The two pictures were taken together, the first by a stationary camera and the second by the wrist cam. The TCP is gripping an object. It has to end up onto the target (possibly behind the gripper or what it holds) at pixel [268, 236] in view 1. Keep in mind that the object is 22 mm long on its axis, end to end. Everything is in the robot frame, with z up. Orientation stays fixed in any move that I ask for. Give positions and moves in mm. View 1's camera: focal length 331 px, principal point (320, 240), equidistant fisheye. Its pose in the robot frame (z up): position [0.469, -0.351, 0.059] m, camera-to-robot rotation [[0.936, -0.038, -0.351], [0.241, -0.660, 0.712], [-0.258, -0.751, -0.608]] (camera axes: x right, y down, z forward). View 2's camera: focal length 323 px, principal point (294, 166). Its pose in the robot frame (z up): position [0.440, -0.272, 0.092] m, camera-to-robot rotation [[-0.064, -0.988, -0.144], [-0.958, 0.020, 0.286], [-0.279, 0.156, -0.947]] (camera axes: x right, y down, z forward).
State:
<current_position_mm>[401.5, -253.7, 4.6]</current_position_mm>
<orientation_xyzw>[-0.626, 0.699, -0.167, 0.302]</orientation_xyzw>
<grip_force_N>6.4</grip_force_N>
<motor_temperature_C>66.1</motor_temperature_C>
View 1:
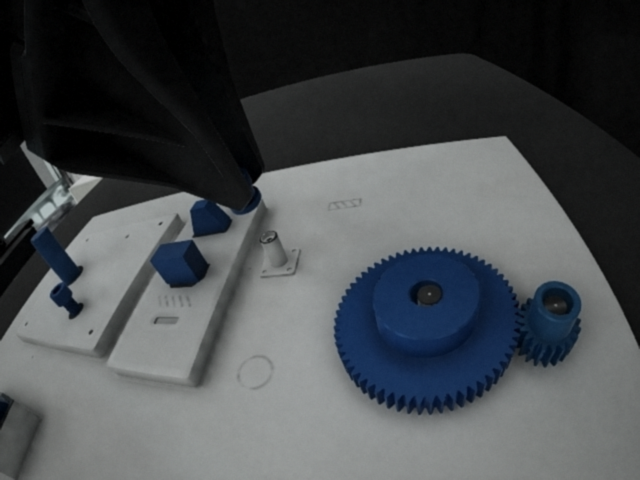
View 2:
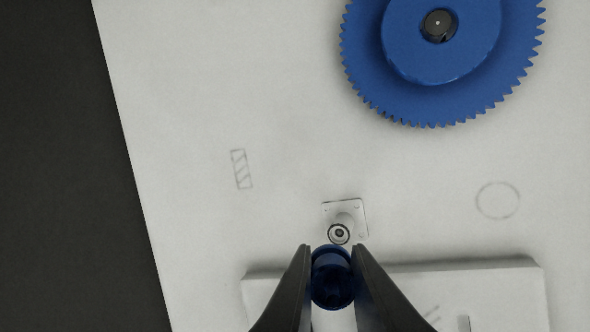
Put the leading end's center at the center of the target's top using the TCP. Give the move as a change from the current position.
[2.8, 0.2, -19.0]
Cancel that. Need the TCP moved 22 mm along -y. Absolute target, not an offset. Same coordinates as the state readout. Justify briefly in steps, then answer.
Now at [401.5, -253.7, 4.6]
Move by [0.0, -22.0, 0.0]
x: 401.5 + 0.0 = 401.5
y: -253.7 - 22.0 = -275.7
z: 4.6 + 0.0 = 4.6
Answer: [401.5, -275.7, 4.6]
